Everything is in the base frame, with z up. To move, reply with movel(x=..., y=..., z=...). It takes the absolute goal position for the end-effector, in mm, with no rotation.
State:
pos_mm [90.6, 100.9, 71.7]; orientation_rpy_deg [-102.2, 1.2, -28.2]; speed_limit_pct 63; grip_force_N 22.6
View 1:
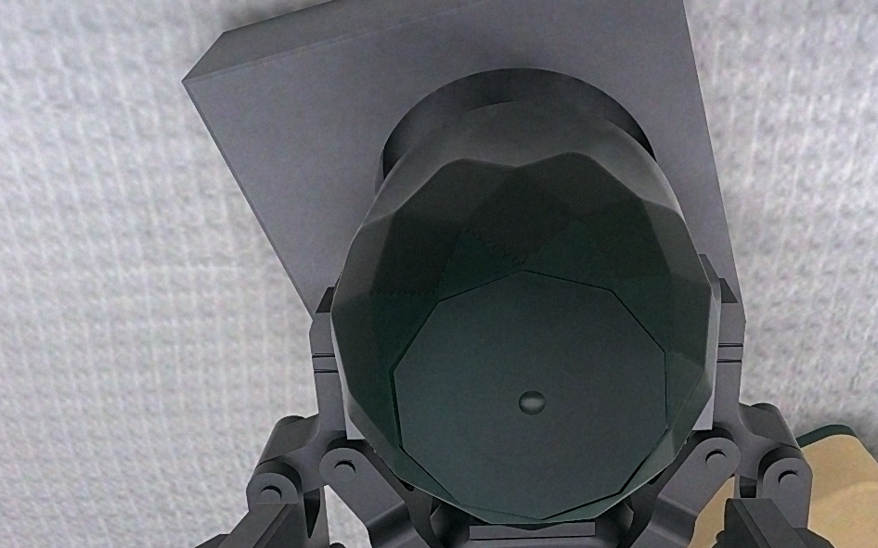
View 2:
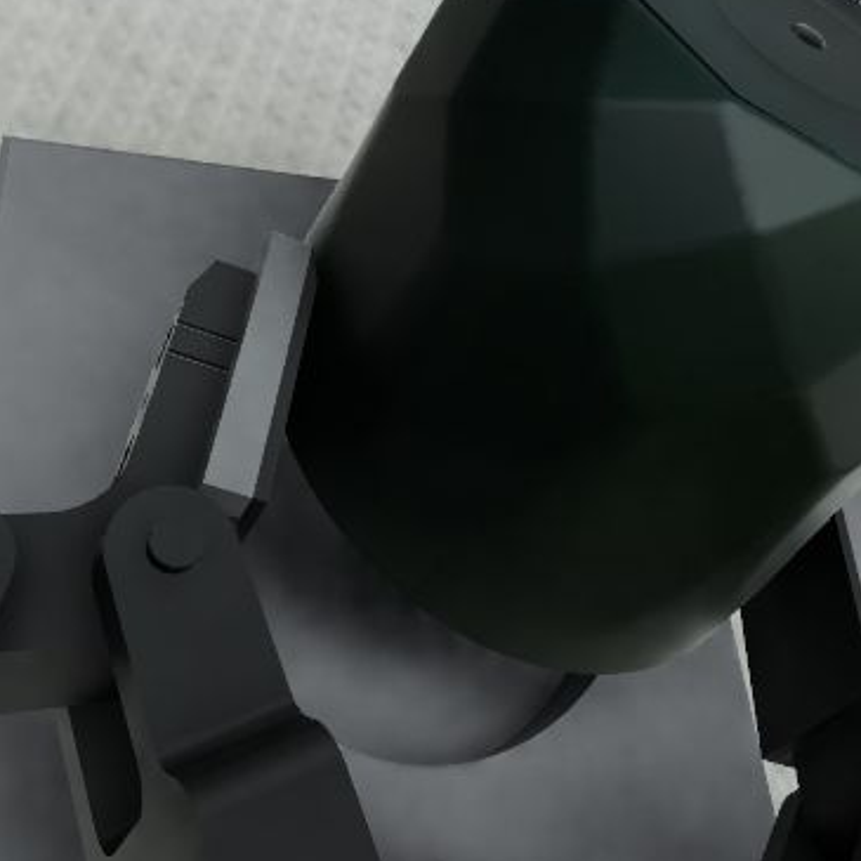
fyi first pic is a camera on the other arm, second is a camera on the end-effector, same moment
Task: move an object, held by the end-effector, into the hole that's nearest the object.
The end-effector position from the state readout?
[90.6, 100.9, 71.7]

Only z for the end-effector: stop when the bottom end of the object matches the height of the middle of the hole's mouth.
movel(x=90.6, y=100.9, z=40.0)

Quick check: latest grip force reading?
22.6 N

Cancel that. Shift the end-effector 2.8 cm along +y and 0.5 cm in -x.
movel(x=85.6, y=128.9, z=71.7)
